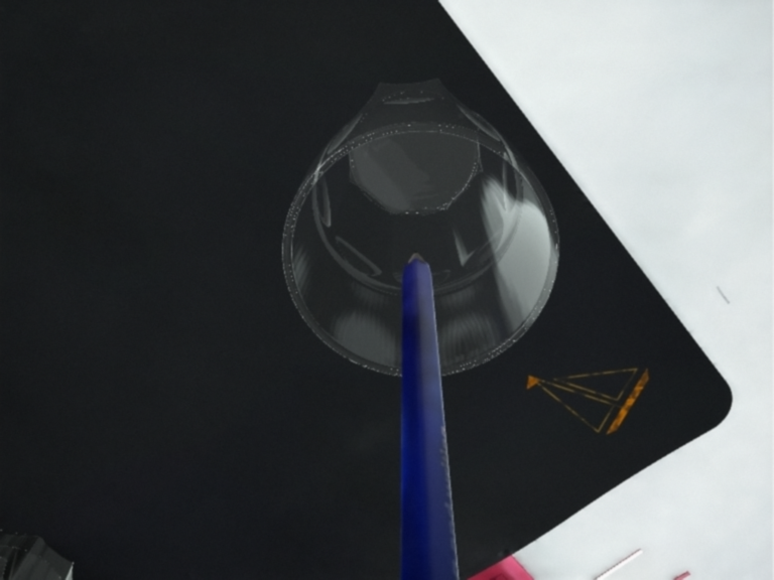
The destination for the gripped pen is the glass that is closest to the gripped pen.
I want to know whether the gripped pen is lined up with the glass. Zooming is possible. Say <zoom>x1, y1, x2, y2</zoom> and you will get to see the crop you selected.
<zoom>190, 60, 660, 530</zoom>
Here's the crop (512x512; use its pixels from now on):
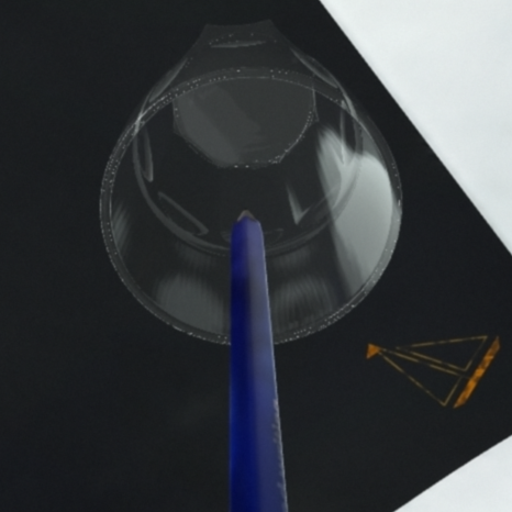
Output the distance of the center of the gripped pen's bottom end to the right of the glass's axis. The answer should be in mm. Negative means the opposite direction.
-1.1
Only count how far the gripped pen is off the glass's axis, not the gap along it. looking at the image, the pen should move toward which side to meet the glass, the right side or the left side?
the right side
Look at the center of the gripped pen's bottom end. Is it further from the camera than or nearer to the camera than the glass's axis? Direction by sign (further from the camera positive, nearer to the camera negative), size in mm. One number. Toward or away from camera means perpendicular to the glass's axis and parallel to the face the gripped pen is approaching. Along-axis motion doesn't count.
-5.1
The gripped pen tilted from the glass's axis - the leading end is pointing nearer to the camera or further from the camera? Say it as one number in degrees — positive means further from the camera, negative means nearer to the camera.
+3
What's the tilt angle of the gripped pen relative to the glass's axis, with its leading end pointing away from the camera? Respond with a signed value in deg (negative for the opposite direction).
+3
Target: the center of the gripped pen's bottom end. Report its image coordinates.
(245, 208)
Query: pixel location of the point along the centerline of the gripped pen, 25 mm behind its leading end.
(247, 245)
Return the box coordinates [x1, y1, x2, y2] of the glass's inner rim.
[110, 77, 393, 339]
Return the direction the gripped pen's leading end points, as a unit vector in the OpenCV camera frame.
[0.02, -0.37, 0.93]
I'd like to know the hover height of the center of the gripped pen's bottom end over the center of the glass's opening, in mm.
5.9
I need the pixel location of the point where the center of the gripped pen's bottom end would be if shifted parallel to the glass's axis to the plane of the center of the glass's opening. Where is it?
(245, 199)
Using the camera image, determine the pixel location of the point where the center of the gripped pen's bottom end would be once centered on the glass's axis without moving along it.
(251, 226)
